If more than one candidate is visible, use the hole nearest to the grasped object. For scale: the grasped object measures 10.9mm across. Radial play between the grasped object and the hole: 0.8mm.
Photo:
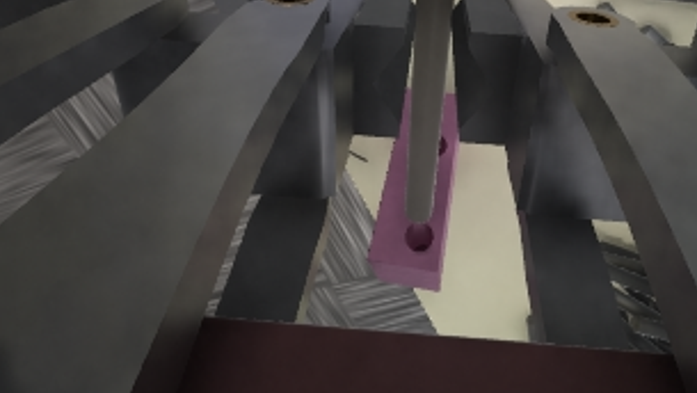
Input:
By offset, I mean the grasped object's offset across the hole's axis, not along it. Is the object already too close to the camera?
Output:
No
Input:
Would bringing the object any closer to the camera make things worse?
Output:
No
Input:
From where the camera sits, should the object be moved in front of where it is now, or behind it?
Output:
in front
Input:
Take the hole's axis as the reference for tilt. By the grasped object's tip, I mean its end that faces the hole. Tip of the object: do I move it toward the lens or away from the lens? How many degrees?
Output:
Away from the lens, 19°
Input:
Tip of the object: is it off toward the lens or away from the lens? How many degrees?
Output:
Toward the lens, 19°
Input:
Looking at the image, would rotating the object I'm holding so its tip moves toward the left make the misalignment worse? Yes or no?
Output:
Yes
